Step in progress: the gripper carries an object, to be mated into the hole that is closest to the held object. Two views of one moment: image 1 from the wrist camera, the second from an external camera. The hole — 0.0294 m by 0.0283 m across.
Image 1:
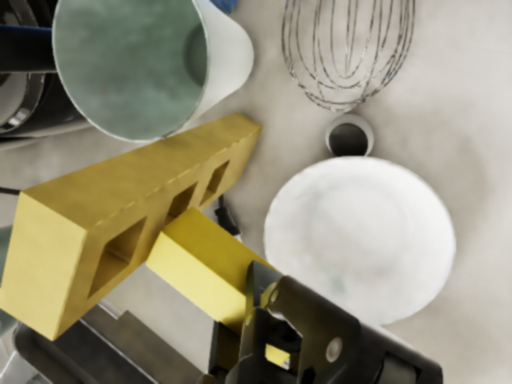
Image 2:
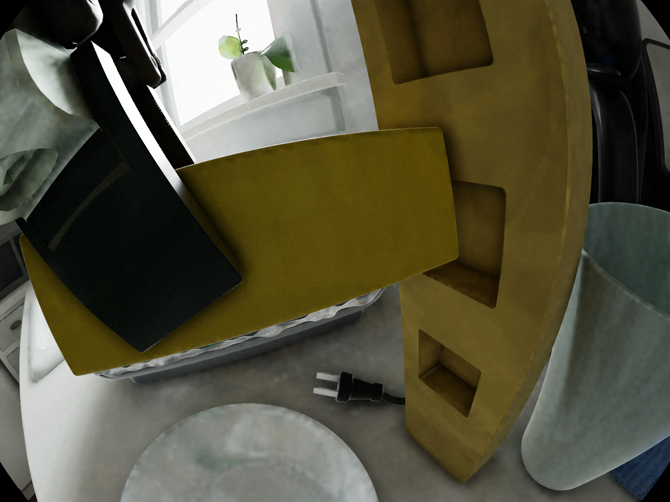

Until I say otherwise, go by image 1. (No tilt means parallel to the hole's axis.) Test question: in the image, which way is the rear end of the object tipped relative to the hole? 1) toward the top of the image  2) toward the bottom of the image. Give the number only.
2
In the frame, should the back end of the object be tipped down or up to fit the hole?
up
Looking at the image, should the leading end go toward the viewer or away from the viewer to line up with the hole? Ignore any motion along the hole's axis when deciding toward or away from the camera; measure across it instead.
away
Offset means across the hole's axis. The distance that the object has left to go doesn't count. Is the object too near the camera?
Yes
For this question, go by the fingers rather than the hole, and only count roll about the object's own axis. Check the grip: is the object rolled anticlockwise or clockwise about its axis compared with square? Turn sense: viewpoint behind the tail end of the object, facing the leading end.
anticlockwise
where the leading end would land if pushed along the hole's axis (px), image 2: [425, 190]
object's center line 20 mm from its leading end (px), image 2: [340, 211]
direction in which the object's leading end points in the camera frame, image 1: [-0.80, -0.59, 0.11]
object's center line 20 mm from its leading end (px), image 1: [199, 257]
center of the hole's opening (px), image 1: [178, 210]
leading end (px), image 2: [415, 193]
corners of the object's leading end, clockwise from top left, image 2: [378, 146], [443, 125], [461, 259], [395, 241]
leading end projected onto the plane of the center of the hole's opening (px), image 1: [163, 230]
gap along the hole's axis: 3 mm
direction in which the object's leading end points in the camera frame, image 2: [0.92, -0.27, 0.29]
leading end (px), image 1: [168, 234]
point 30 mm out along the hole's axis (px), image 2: [349, 292]
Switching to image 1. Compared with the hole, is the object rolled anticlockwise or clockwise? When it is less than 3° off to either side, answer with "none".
anticlockwise
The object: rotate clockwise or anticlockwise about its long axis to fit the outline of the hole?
clockwise
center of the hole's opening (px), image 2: [452, 238]
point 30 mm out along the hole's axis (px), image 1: [227, 238]
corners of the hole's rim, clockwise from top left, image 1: [173, 197], [198, 180], [181, 221], [155, 242]
